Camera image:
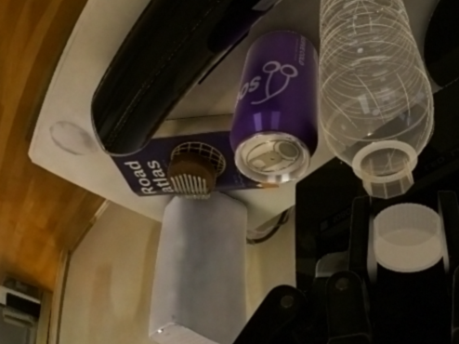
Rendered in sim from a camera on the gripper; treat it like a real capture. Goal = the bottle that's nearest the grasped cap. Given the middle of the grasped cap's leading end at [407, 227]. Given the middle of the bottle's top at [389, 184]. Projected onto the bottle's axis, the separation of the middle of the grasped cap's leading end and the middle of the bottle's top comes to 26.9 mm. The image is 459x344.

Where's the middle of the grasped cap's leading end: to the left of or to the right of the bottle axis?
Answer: right
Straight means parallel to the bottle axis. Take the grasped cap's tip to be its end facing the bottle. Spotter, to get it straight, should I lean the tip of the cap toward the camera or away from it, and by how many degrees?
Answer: Toward the camera, 14°
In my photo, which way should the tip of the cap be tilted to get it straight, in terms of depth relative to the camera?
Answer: Toward the camera
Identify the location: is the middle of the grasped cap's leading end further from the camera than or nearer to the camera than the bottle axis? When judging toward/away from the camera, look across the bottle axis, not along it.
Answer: nearer
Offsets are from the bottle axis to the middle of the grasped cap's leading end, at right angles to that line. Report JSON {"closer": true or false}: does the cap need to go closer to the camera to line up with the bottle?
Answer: {"closer": false}
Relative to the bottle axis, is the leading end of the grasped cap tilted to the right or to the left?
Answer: right
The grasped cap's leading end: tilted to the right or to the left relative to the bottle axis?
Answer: right
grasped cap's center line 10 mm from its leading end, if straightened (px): [411, 248]
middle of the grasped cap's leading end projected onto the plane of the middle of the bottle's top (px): [397, 175]
